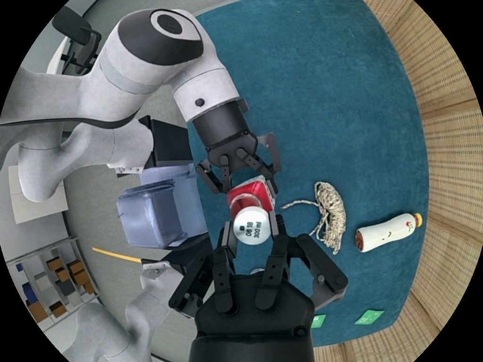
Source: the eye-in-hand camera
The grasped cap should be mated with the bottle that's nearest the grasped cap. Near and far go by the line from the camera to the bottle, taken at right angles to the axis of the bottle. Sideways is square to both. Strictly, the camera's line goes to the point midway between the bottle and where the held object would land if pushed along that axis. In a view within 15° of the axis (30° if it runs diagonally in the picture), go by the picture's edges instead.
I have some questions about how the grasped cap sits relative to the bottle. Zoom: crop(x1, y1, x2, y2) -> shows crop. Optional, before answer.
crop(190, 170, 290, 270)
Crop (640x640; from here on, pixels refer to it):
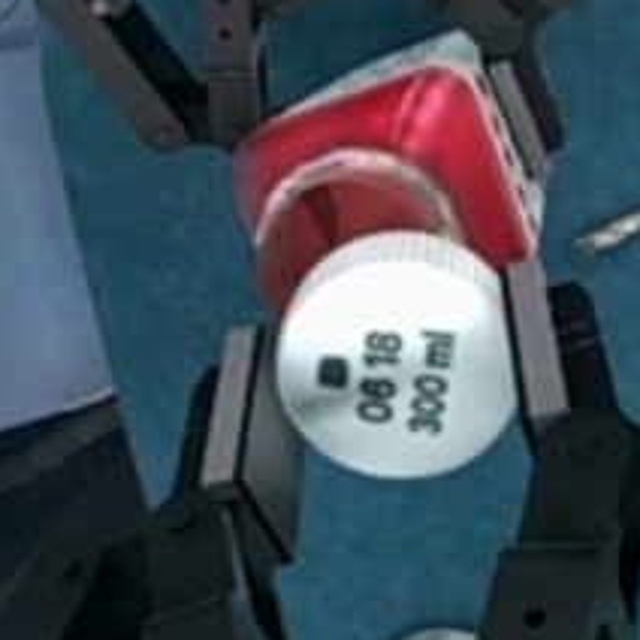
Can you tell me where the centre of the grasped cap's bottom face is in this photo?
(404, 333)
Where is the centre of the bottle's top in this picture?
(358, 251)
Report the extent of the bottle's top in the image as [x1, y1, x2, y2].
[256, 147, 464, 349]
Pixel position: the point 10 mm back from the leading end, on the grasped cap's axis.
(400, 359)
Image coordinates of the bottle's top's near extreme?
(409, 162)
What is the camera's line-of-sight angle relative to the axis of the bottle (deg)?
19.9
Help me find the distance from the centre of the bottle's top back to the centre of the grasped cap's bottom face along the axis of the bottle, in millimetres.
29.2
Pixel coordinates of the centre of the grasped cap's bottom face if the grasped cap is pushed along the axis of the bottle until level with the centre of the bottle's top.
(428, 283)
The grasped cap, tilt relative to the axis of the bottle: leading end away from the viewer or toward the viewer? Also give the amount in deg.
2.1 degrees toward
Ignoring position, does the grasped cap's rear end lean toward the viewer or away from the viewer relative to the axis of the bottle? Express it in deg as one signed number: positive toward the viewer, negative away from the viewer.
-2.1
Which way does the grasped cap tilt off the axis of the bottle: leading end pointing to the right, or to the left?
left
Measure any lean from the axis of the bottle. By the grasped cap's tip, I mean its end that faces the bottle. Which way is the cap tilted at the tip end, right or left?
Left
